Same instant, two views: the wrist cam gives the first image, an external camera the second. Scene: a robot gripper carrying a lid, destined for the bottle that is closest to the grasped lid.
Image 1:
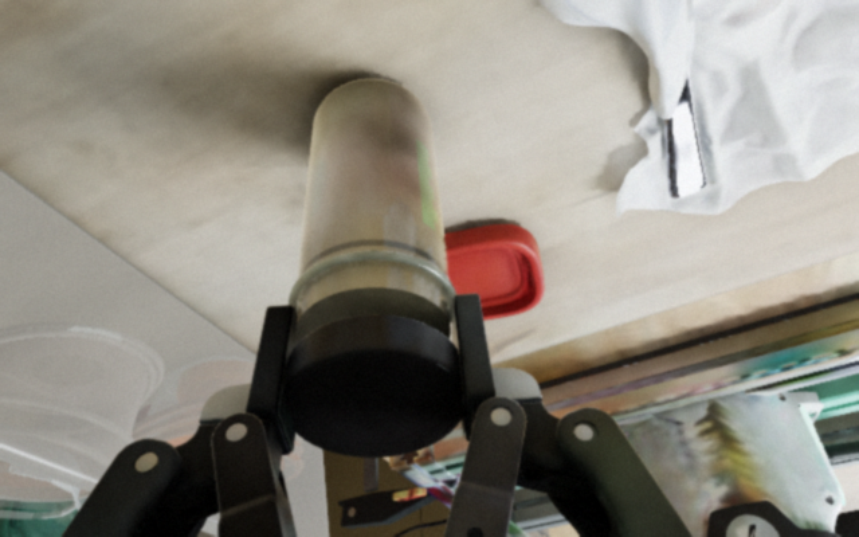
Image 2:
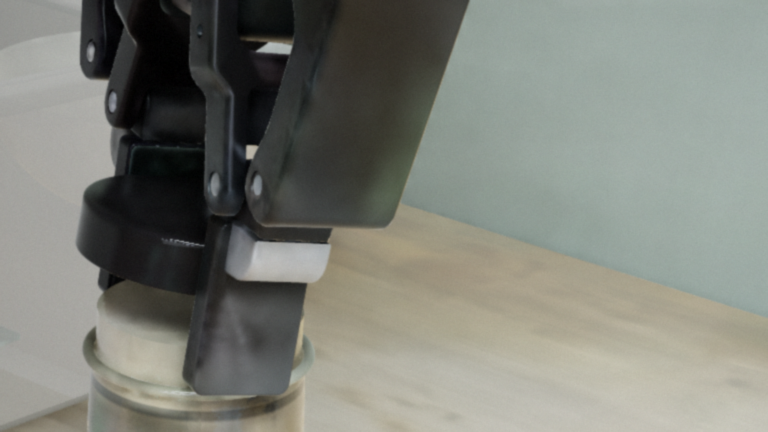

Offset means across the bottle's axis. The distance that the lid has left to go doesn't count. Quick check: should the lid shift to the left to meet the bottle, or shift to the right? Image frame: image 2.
It should shift to the right.
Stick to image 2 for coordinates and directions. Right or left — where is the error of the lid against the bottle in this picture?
Left
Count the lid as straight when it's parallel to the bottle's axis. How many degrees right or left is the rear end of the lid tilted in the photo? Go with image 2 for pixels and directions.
7° right.
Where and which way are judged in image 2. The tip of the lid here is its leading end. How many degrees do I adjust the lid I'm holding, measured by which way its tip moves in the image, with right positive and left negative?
7°
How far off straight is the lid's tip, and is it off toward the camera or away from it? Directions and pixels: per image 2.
3°, toward the camera
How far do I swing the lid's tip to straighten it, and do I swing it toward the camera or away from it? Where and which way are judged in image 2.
3°, away from the camera
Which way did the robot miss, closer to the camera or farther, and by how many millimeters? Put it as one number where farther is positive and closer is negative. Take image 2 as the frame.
-1.3 mm
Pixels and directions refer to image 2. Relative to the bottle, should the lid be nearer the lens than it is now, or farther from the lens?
Farther
